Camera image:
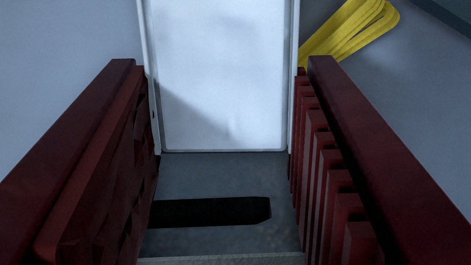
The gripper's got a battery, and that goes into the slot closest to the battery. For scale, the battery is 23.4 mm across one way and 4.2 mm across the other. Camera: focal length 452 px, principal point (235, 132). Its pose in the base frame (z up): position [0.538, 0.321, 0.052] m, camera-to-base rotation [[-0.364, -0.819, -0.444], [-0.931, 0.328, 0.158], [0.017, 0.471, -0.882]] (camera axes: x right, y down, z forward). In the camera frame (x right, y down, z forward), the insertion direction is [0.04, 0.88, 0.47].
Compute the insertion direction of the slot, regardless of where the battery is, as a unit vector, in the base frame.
[-0.94, 0.33, 0.00]
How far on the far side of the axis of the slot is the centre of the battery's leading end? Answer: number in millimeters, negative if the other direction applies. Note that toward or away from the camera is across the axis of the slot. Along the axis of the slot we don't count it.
0.0
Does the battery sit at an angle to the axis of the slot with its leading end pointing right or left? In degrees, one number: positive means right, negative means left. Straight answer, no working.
-1
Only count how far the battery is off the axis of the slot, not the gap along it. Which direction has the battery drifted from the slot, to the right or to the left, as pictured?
It has drifted to the right.
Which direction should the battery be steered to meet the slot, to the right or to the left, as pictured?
It should be steered to the left.
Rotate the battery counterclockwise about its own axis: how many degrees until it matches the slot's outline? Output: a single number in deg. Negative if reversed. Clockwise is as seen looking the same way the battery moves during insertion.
2
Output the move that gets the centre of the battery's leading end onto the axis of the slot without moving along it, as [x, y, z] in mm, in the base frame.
[1.9, 5.5, 0.5]
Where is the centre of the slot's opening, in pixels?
(195, 212)
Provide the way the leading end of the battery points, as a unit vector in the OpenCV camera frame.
[0.03, 0.89, 0.46]
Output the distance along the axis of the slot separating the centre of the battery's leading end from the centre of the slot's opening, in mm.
12.2
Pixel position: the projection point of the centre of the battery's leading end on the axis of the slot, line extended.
(190, 154)
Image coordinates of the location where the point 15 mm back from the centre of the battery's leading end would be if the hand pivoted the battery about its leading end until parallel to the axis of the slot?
(219, 68)
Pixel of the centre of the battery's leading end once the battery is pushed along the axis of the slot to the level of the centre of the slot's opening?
(227, 209)
